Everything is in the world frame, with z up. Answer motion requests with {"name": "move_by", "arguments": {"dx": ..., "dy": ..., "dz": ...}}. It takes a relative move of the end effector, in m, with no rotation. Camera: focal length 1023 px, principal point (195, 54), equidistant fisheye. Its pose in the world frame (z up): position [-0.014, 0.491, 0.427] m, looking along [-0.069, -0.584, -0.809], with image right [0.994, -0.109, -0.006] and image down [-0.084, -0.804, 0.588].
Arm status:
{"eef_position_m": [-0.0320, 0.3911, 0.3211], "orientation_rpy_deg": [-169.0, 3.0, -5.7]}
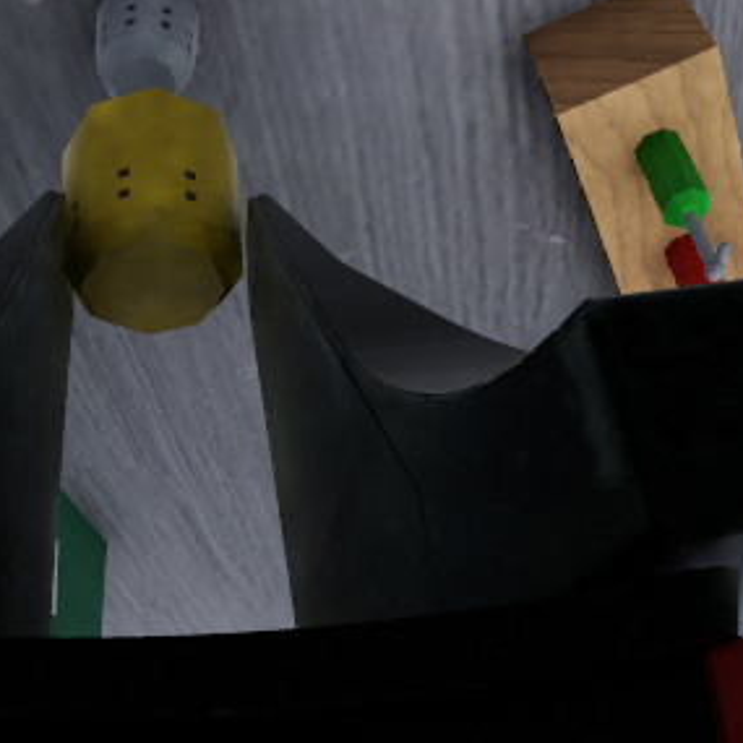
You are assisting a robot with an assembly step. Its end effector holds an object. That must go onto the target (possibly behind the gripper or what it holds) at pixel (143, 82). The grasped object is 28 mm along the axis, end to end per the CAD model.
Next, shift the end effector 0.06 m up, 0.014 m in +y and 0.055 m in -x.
{"name": "move_by", "arguments": {"dx": -0.0550, "dy": 0.0140, "dz": 0.0600}}
